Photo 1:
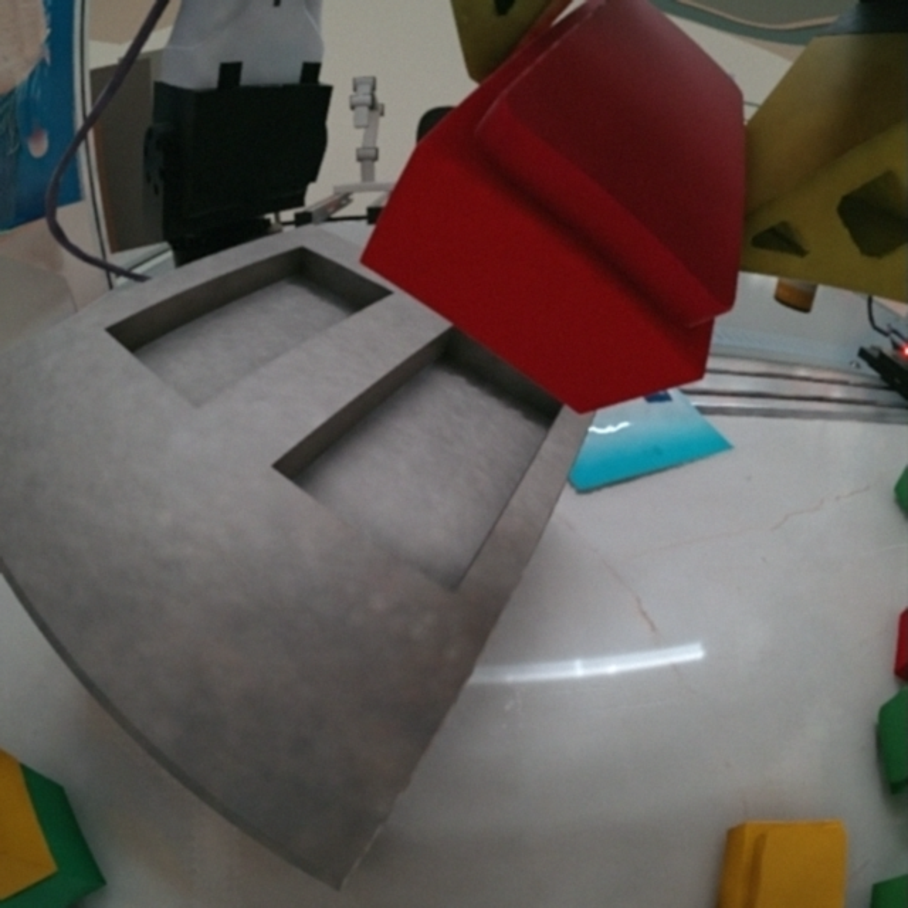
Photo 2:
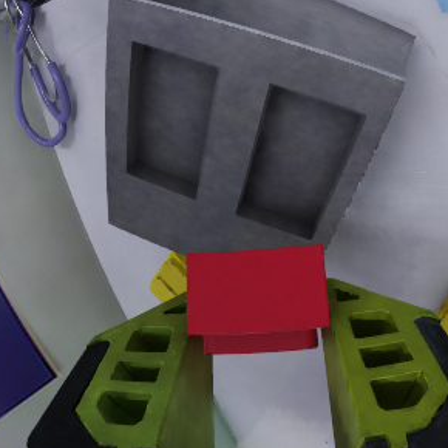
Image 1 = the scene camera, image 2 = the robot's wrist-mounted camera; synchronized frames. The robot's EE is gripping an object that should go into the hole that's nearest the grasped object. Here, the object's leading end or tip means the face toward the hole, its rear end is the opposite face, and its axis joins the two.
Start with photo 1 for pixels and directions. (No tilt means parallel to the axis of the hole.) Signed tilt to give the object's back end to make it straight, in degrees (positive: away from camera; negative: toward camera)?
+31°

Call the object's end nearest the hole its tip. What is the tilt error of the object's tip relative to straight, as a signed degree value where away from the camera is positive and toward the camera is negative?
+31°

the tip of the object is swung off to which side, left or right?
left

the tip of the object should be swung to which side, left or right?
right

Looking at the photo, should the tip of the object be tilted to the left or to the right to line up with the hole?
To the right.

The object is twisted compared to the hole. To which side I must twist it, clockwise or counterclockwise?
Clockwise

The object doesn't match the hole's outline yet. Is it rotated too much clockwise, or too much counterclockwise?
It's rotated too much counterclockwise.

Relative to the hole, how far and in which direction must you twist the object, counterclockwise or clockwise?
Twist it 14° clockwise.
